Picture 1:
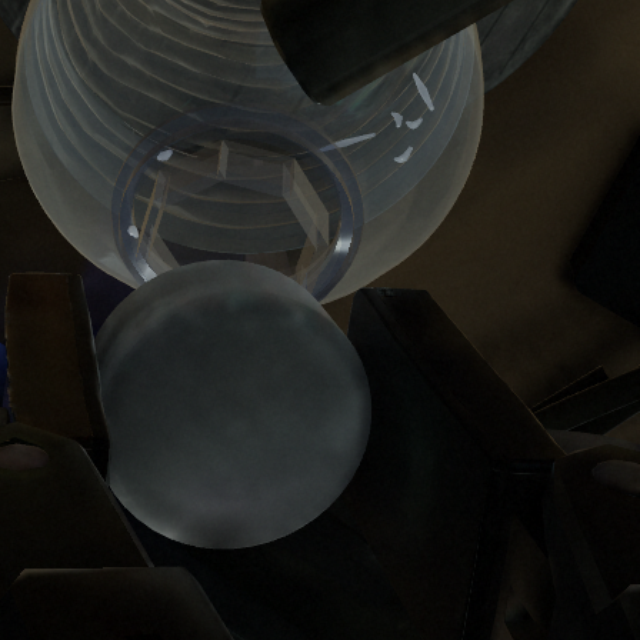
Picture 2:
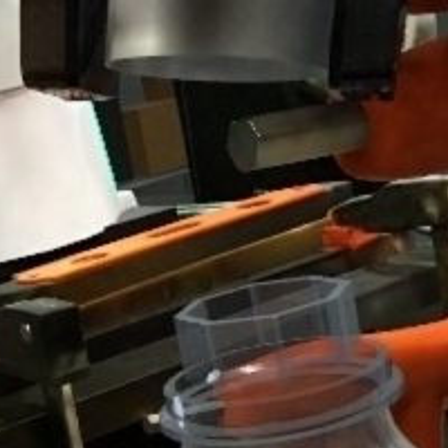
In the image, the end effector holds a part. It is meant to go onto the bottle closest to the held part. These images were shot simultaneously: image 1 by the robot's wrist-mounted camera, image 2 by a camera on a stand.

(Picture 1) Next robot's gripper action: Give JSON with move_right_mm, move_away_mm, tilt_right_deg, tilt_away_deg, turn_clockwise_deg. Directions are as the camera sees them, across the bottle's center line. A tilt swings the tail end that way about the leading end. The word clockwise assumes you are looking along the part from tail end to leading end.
{"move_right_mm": 0.5, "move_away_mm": 0.5, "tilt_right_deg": -12, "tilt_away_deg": 10, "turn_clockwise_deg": 0}
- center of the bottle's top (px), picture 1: (229, 254)
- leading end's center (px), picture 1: (212, 385)
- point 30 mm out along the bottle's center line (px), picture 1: (215, 403)
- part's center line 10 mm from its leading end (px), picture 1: (231, 429)
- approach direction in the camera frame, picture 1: [0.21, -0.50, 0.84]
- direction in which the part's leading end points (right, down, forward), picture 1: [-0.01, -0.35, 0.94]
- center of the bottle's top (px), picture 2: (261, 299)
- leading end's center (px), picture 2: (216, 69)
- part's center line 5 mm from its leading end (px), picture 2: (219, 25)
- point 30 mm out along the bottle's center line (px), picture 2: (216, 48)
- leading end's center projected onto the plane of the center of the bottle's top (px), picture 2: (258, 298)
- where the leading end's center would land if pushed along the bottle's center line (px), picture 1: (225, 249)
